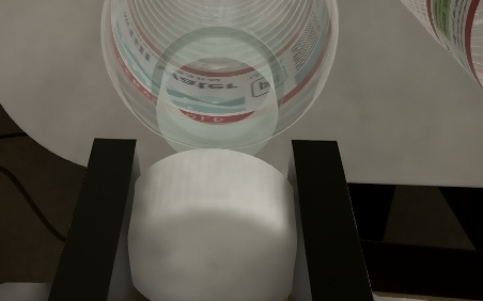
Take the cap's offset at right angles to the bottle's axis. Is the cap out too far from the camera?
Yes

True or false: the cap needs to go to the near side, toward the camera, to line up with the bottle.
True

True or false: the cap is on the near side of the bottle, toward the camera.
False

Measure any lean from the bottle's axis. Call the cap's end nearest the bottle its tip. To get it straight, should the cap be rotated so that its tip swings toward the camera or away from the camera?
Away from the camera

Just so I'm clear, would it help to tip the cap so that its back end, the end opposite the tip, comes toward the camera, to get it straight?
Yes

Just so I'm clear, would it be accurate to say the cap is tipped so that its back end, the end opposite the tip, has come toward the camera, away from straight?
No
